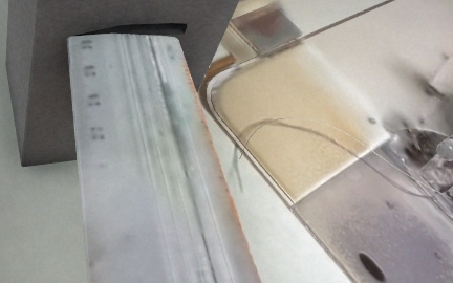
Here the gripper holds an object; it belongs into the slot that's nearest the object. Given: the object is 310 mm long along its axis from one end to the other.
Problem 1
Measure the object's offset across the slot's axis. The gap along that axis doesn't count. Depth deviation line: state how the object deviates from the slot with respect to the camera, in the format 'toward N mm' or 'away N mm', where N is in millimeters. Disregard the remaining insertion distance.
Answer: toward 3 mm

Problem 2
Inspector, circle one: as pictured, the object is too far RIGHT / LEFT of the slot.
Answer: Left

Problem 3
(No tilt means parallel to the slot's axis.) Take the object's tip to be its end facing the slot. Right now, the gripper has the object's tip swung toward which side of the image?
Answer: Right

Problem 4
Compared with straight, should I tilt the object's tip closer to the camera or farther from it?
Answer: Closer to the camera.

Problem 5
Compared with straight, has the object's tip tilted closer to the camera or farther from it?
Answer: Farther from the camera.

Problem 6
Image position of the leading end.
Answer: (124, 36)

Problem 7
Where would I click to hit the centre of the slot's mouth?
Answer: (132, 30)

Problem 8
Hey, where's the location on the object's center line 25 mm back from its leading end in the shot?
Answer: (138, 102)

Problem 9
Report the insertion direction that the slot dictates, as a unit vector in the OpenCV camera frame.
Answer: [-0.28, -0.76, 0.59]

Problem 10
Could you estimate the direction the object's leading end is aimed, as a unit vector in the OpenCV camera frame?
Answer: [-0.18, -0.64, 0.74]

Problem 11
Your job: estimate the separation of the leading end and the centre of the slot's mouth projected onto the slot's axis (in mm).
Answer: 4

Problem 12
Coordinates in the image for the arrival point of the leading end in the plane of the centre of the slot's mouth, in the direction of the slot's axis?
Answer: (120, 27)
